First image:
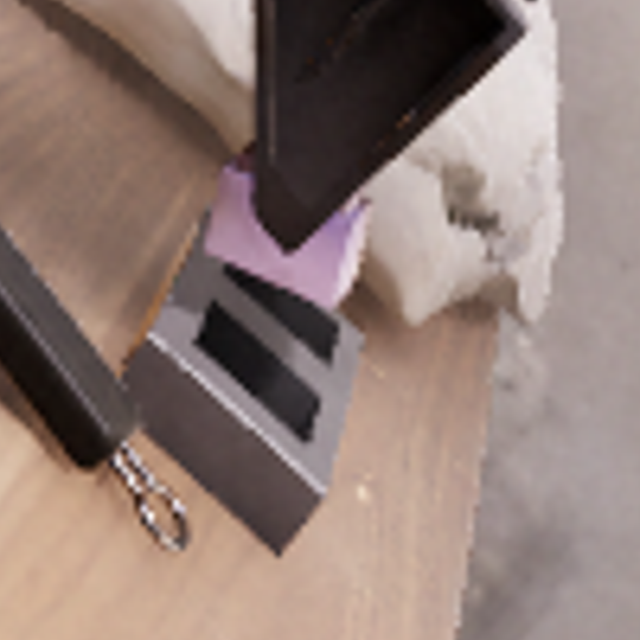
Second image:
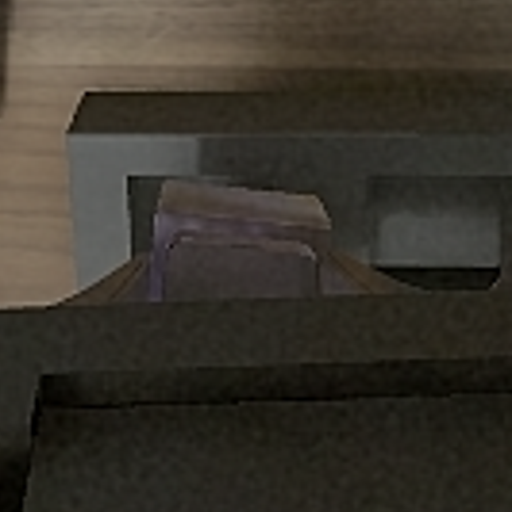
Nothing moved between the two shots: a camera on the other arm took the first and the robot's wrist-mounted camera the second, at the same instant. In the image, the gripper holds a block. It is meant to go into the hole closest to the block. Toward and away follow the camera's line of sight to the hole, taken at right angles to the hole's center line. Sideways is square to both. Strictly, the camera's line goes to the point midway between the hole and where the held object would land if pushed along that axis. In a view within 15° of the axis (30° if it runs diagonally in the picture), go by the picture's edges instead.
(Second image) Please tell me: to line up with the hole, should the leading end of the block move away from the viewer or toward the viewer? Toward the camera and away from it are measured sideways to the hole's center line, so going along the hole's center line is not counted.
away

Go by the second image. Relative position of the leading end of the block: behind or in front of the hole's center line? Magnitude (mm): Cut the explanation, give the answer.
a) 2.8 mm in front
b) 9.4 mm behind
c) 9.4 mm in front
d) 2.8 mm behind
c

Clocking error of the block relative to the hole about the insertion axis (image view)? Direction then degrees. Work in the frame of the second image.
CW 7.0 deg

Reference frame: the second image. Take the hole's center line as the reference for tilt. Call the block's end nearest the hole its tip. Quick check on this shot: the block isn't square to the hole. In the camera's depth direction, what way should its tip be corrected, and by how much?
Toward the camera, 19.6°

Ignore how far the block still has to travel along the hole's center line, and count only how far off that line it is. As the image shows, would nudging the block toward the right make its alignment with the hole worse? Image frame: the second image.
Yes
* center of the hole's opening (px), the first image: (259, 371)
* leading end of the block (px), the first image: (279, 266)
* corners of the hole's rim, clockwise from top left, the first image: (212, 298), (322, 397), (308, 448), (192, 343)
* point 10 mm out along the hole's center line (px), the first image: (283, 337)
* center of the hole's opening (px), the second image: (203, 243)
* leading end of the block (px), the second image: (234, 273)
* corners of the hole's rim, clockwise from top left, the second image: (126, 175), (274, 175), (278, 310), (134, 308)
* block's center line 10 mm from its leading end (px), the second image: (235, 295)
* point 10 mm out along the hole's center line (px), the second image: (199, 276)
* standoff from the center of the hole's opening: 19.6 mm
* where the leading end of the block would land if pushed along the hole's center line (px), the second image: (236, 208)
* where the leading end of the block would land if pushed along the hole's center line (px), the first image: (234, 333)
